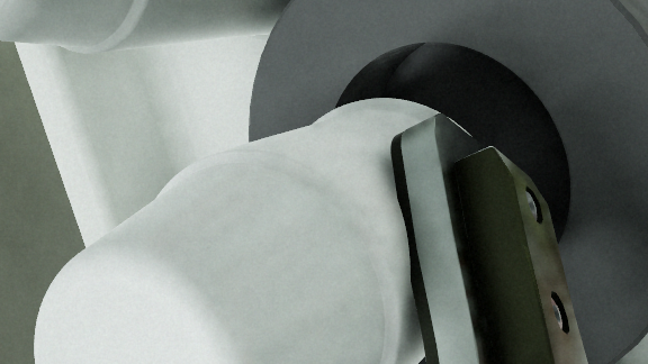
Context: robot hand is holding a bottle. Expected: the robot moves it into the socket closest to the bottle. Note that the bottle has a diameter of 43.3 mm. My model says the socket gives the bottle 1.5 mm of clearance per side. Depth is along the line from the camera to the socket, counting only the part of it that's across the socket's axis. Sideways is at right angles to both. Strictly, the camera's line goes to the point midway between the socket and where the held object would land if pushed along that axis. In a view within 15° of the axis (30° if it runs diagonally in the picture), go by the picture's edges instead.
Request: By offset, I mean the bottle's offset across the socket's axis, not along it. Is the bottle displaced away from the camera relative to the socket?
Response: Yes

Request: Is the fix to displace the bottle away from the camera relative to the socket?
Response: No

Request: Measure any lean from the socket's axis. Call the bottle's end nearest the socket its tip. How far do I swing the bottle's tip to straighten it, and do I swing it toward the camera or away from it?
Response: 9°, toward the camera

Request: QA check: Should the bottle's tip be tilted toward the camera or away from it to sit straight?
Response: The tip should be tilted 9° toward the camera.

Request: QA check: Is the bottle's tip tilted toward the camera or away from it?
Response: The tip is tilted 9° away from the camera.

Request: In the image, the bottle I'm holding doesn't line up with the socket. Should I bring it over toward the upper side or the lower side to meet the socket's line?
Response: upper

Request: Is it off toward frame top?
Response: No
